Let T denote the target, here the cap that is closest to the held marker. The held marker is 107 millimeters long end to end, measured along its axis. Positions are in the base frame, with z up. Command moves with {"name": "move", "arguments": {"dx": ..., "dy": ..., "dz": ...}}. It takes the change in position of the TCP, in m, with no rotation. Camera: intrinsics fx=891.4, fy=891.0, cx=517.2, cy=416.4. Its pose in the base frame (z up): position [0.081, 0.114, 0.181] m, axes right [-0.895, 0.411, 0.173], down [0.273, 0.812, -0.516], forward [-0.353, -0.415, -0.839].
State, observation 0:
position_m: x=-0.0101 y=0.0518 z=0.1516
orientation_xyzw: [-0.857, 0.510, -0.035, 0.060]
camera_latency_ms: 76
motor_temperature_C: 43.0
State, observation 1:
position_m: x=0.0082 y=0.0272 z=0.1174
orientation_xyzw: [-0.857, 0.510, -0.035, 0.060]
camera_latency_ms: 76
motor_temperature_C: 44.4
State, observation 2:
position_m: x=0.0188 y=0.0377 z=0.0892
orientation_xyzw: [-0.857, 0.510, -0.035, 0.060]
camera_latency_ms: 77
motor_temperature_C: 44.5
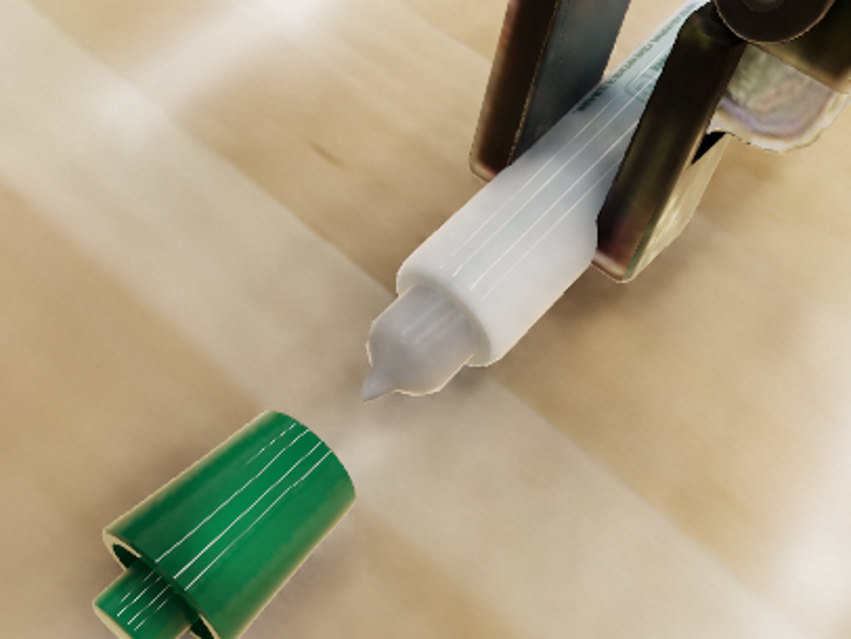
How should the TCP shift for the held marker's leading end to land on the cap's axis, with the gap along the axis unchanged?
{"name": "move", "arguments": {"dx": -0.0001, "dy": 0.0003, "dz": -0.0017}}

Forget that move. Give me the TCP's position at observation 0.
x=-0.0101 y=0.0518 z=0.1516
